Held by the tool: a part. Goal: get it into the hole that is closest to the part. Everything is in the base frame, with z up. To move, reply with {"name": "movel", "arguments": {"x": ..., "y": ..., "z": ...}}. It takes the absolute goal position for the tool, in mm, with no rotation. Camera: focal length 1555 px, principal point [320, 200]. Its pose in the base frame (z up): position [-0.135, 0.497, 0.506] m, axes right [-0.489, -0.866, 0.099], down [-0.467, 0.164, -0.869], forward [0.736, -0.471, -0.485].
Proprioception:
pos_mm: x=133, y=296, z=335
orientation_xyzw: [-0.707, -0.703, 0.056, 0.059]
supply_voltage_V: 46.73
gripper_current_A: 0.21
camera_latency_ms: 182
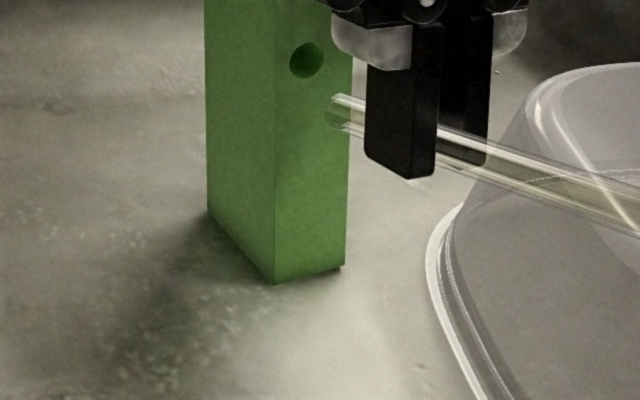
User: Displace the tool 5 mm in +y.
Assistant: {"name": "movel", "arguments": {"x": 133, "y": 301, "z": 335}}
